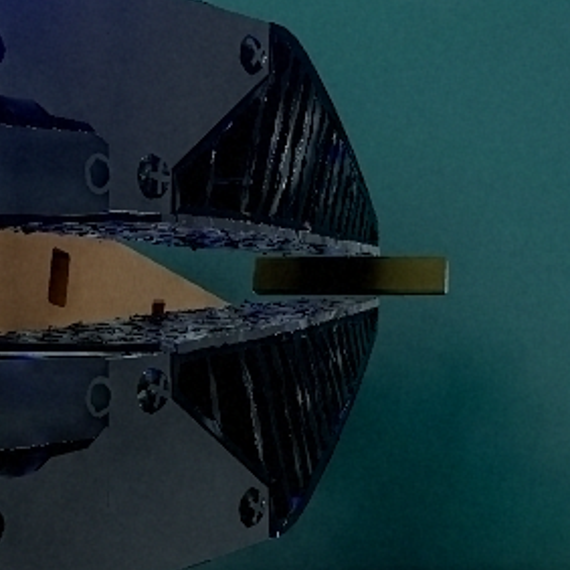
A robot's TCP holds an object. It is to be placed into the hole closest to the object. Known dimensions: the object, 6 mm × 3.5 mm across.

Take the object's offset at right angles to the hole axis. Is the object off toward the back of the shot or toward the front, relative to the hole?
Toward the front
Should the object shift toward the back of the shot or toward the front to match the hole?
Toward the back
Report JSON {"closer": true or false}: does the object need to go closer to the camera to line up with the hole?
{"closer": false}
